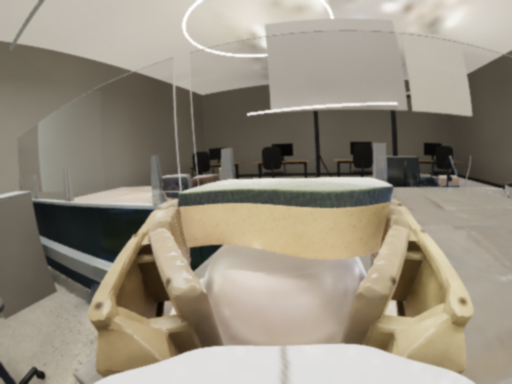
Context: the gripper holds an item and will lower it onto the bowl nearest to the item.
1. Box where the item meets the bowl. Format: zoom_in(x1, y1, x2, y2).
zoom_in(100, 74, 410, 384)
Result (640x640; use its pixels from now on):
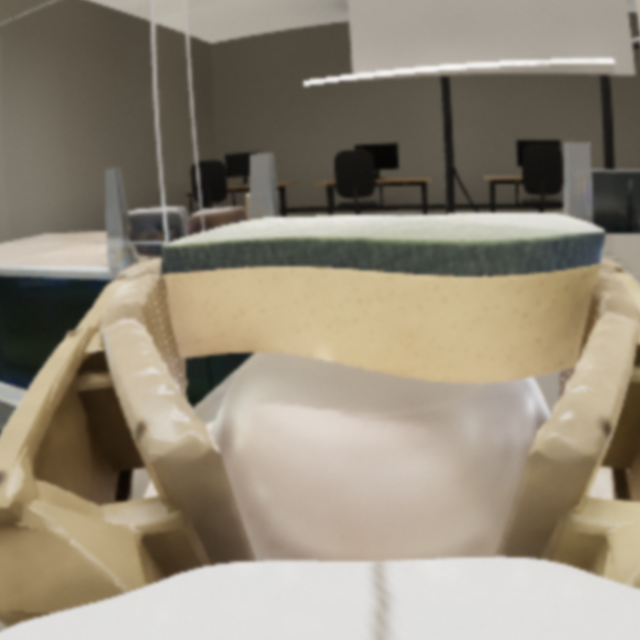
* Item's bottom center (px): (379, 329)
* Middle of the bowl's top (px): (381, 359)
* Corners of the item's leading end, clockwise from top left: (154, 357), (279, 294), (545, 299), (573, 391)
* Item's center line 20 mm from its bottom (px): (376, 261)
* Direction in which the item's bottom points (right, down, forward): [0.06, 0.99, 0.12]
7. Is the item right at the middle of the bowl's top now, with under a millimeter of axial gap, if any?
No
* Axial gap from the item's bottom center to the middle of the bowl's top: 5.7 mm
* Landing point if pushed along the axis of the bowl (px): (379, 347)
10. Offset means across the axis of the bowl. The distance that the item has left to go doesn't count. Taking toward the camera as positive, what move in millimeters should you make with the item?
8.6 mm
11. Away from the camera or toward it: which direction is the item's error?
Away from the camera.
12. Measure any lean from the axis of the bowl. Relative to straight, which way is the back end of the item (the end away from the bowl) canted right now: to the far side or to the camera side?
Far side
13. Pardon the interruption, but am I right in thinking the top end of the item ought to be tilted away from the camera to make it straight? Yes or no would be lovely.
No
